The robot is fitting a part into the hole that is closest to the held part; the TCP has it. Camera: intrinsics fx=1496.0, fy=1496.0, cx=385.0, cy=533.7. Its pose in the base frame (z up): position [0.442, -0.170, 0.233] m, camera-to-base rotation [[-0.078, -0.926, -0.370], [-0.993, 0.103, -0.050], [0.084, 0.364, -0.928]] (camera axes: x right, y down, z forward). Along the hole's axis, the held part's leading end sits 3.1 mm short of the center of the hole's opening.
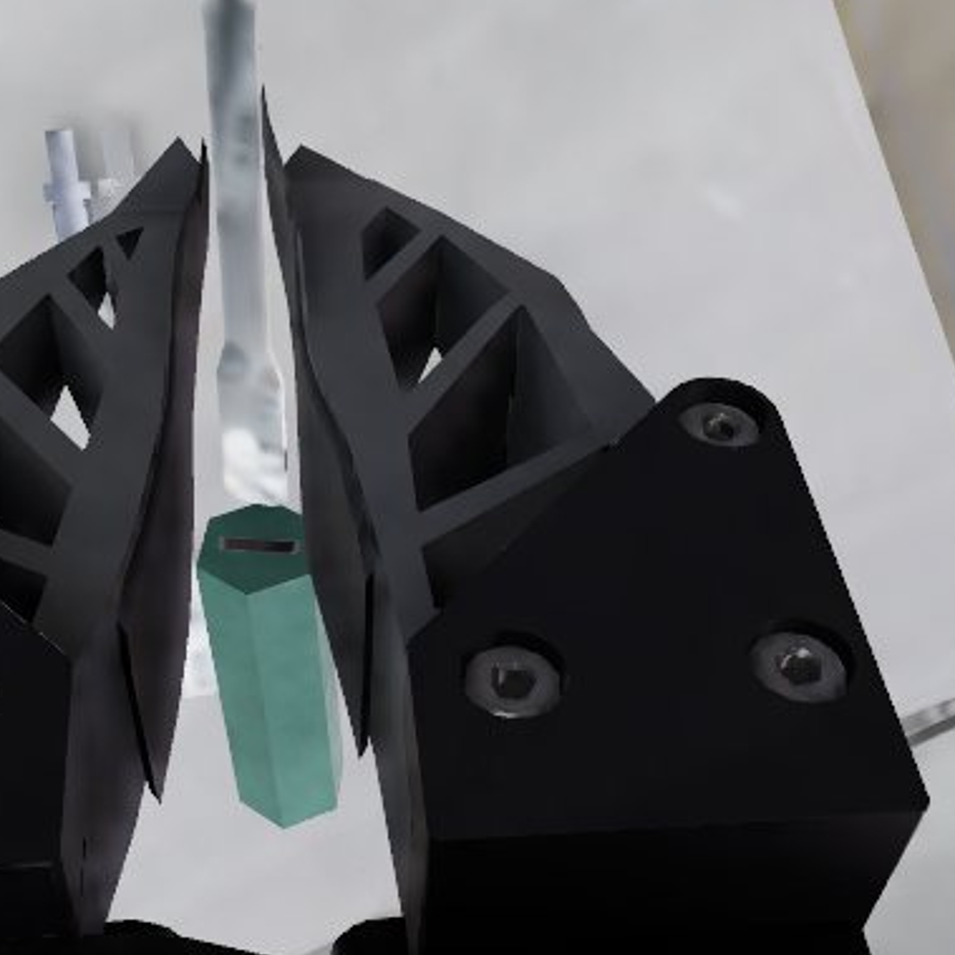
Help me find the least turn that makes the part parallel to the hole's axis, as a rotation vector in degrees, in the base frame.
[-1, -1, 3]

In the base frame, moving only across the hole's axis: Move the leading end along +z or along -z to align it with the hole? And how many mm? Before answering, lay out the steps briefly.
Move right ≈ -0.4 mm, along [0.02, -1.00, -0.04]
Move farther from the camera ≈ -4.4 mm, along [0.42, 0.05, -0.90]
z: -0.4 × -0.04 + -4.4 × -0.9 = 4.0 mm
Answer: +z, 4.0 mm

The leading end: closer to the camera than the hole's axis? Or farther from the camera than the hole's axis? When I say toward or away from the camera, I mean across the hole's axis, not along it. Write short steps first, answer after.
Leading end at [256, 501], hole at [258, 545]
Gap along the axis ≈ 3.1 mm
Pushed straight in, it lands at [258, 519]
Its miss has a component of 26.2 px farther from the camera
Scale that way ≈ 6.0 px/mm
Offset = 26.2 / 6.0 = 4.4 mm
Answer: farther

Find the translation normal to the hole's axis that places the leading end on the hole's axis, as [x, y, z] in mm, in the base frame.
[-1.9, 0.2, 4.0]

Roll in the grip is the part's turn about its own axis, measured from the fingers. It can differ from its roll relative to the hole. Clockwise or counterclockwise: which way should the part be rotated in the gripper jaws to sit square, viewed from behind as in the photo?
Counterclockwise

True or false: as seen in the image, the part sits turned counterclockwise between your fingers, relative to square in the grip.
False

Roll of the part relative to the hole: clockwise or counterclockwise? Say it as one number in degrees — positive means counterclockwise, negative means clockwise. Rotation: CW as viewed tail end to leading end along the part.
-10

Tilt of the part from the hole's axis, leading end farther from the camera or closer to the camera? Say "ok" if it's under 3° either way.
ok

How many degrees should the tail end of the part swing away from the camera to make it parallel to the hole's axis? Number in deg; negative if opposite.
-1
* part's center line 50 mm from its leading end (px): [235, 127]
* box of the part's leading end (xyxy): [224, 491, 287, 509]
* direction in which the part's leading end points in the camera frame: [-0.02, 0.70, 0.71]
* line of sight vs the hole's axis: 43°
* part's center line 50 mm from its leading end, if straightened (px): [204, 134]
